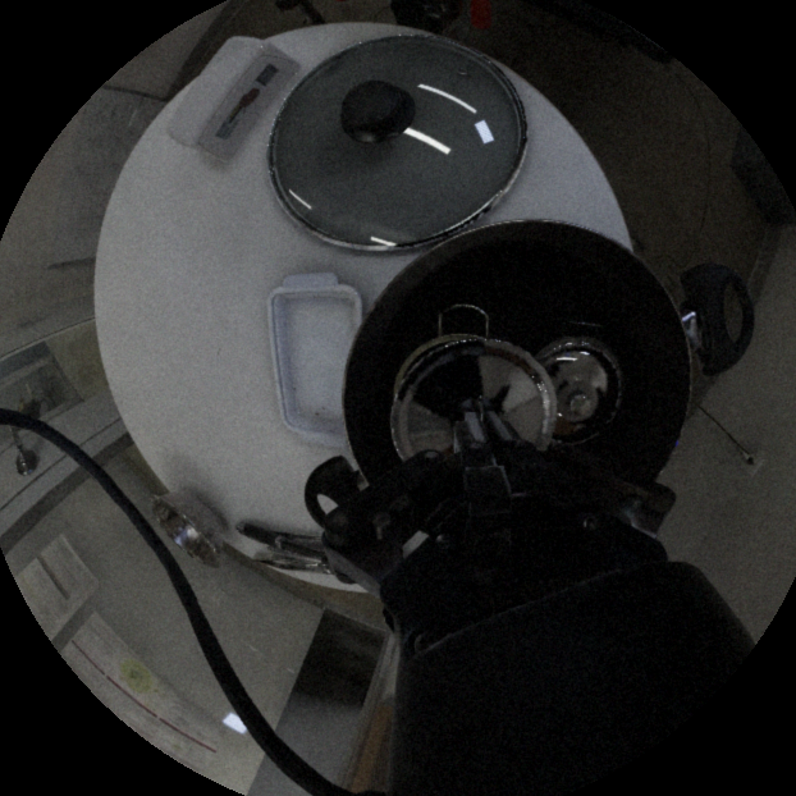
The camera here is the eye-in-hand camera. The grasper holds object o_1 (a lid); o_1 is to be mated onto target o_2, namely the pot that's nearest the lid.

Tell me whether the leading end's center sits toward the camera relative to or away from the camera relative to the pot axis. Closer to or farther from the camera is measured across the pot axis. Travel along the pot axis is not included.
Toward
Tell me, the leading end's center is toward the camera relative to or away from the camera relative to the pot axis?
Toward
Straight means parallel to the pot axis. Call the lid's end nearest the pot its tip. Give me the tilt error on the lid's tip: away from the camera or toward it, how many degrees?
Away from the camera, 3.1°
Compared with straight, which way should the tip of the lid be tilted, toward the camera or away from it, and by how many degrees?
Toward the camera, 3.1°
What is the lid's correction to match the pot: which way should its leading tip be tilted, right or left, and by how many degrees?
Right, 8.6 degrees
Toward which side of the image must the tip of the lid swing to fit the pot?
Right
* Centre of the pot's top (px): (460, 401)
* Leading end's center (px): (477, 423)
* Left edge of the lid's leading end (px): (391, 427)
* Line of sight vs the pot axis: 24.9 degrees
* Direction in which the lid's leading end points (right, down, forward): [0.05, -0.34, 0.94]
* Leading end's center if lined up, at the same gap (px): (458, 430)
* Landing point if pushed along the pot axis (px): (475, 394)
